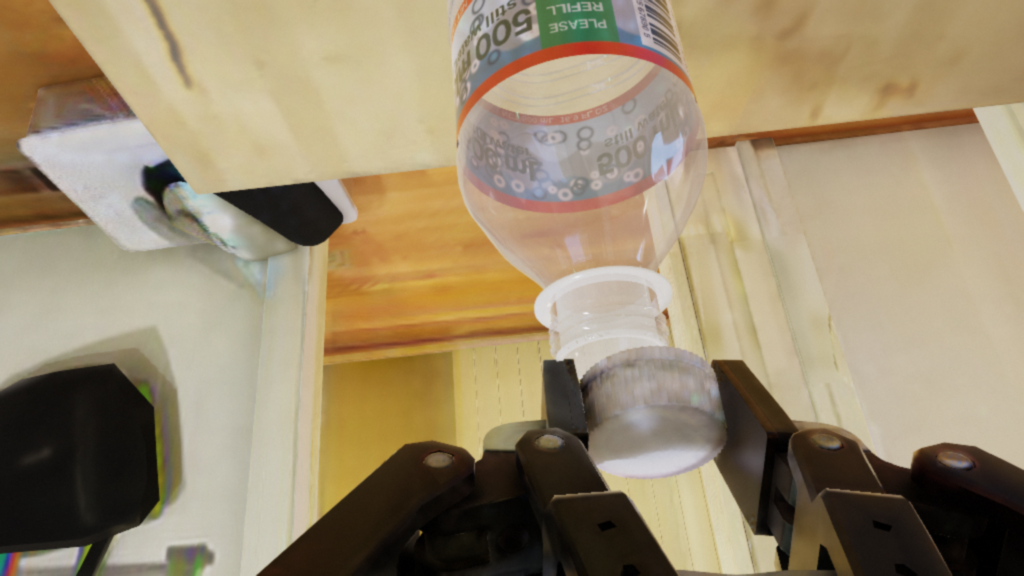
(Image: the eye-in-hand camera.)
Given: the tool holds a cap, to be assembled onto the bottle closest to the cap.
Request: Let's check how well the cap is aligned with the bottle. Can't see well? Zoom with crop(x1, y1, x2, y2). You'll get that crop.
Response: crop(490, 290, 770, 570)
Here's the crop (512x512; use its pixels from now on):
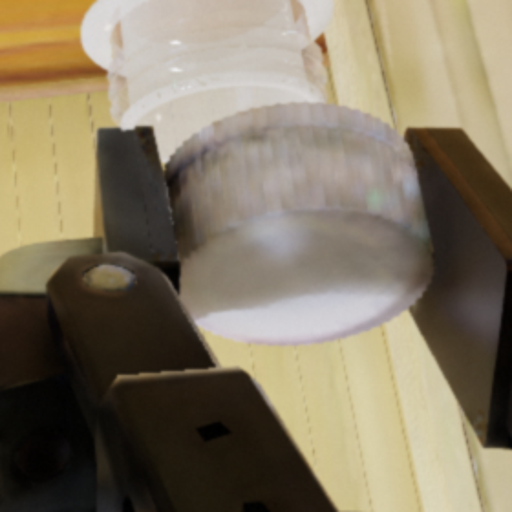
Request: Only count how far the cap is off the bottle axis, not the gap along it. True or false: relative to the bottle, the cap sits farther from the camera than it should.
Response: True
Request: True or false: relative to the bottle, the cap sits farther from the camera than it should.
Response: True
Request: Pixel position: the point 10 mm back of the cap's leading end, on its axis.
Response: [296, 249]
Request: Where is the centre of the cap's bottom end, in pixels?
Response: [284, 178]
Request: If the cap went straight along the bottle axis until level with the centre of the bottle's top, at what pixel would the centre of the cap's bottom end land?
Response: [275, 125]
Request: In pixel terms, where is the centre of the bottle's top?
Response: [222, 126]
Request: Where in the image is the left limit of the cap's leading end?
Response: [159, 194]
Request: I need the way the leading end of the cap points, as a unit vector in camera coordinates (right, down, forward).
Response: [-0.01, -0.73, 0.69]
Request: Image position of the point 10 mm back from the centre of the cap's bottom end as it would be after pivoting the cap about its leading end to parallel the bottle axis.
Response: [299, 258]
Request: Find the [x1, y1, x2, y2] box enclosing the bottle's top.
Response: [120, 82, 325, 165]
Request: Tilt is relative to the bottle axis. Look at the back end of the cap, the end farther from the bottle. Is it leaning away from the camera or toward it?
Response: Toward it
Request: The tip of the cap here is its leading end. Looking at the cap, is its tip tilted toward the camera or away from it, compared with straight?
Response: away
